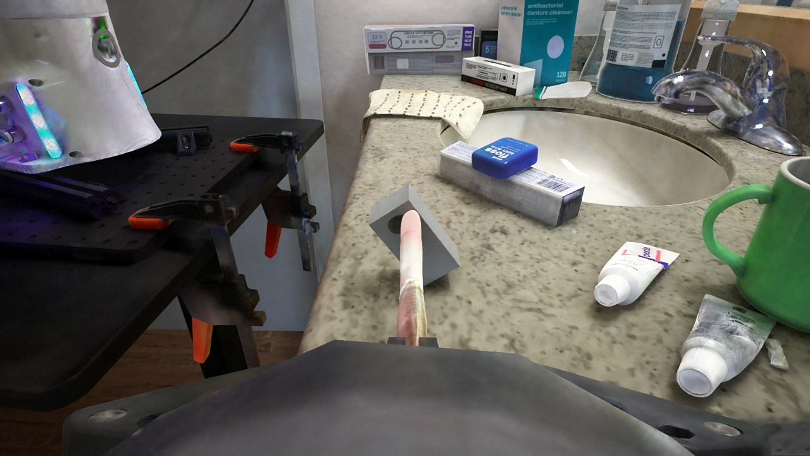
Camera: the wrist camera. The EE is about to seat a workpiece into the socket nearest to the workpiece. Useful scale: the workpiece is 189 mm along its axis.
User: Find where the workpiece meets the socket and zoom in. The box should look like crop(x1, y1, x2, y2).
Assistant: crop(350, 150, 450, 250)
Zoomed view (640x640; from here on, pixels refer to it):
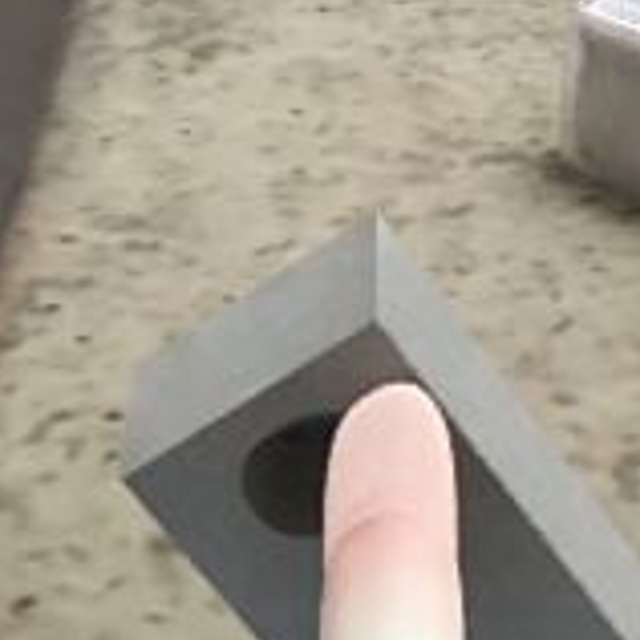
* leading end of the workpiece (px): (389, 408)
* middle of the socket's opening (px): (316, 475)
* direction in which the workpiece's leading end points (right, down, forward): [0.01, -0.51, 0.86]
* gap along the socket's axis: 1.2 mm
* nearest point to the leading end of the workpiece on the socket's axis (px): (316, 481)
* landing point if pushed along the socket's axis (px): (389, 403)

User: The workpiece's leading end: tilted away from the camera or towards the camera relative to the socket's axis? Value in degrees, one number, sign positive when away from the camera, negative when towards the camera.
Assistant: -1

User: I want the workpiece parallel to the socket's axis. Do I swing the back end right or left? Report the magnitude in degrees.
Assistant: 0 degrees

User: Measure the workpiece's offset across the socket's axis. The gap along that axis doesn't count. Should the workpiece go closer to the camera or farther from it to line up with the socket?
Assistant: Farther

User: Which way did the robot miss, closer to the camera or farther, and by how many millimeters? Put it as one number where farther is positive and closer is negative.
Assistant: -8.0 mm
